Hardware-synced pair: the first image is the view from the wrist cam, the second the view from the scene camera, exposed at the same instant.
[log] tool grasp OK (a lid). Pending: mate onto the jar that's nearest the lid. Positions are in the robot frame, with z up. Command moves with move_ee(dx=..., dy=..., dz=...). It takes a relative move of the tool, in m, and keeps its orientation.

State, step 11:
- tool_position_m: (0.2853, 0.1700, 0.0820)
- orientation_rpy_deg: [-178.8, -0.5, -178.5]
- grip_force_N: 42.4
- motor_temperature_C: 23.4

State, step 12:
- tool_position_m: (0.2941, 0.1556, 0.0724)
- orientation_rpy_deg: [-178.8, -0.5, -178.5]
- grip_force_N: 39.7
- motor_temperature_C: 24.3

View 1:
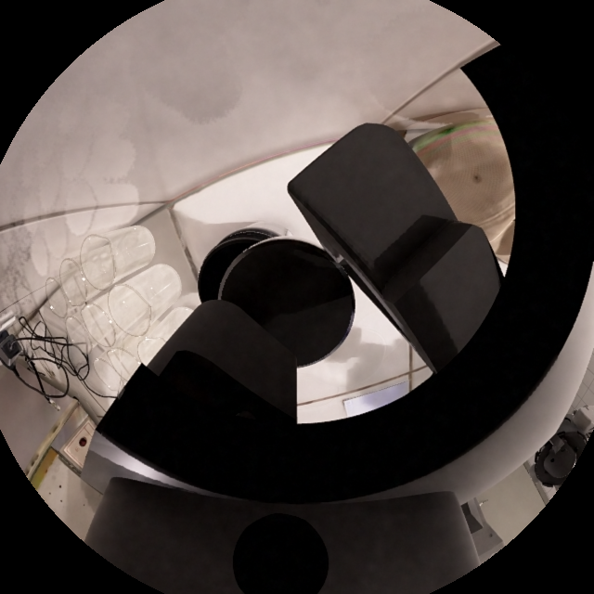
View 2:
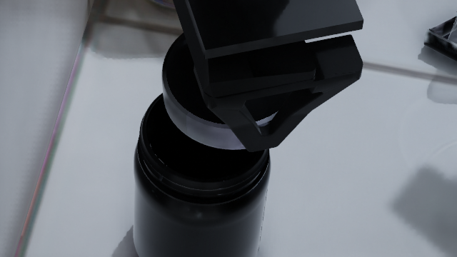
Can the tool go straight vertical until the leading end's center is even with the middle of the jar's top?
move_ee(dx=0.0000, dy=0.0000, dz=-0.0044)
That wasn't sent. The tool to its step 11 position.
move_ee(dx=-0.0088, dy=0.0144, dz=0.0096)
